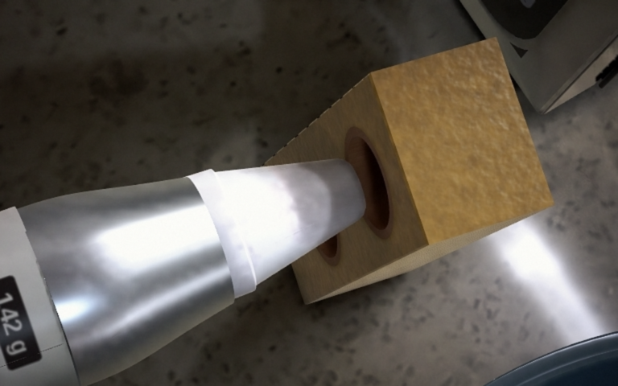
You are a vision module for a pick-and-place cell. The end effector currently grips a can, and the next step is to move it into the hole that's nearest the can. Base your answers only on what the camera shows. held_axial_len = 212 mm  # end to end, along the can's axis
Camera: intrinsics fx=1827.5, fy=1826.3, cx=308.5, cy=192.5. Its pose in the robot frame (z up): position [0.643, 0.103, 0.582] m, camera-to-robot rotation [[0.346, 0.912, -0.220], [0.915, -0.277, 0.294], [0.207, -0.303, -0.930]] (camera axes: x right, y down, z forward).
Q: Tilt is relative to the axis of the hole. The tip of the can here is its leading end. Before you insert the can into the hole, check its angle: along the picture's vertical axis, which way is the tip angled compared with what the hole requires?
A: Up
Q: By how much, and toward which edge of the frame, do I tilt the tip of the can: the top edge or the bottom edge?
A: 2.5° toward the bottom edge
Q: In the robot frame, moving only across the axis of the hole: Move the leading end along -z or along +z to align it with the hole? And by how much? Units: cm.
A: 0.0 cm
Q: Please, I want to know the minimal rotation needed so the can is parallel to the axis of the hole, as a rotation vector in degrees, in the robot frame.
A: [-6, 0, -1]
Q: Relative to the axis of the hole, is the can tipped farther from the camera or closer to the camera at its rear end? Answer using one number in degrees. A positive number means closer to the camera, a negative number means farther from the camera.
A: -5.8
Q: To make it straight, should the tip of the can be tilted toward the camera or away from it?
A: The tip should be tilted 5.8° away from the camera.
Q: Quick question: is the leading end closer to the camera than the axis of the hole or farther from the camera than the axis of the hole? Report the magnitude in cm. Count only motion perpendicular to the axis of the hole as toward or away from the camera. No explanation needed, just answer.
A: 0.0 cm
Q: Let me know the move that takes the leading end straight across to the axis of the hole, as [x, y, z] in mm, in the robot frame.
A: [0.2, 0.0, 0.4]
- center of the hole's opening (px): (368, 183)
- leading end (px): (357, 185)
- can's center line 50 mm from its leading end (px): (192, 244)
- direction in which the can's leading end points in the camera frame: [0.93, -0.33, 0.20]
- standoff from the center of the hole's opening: 0.3 cm
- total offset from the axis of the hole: 0.0 cm
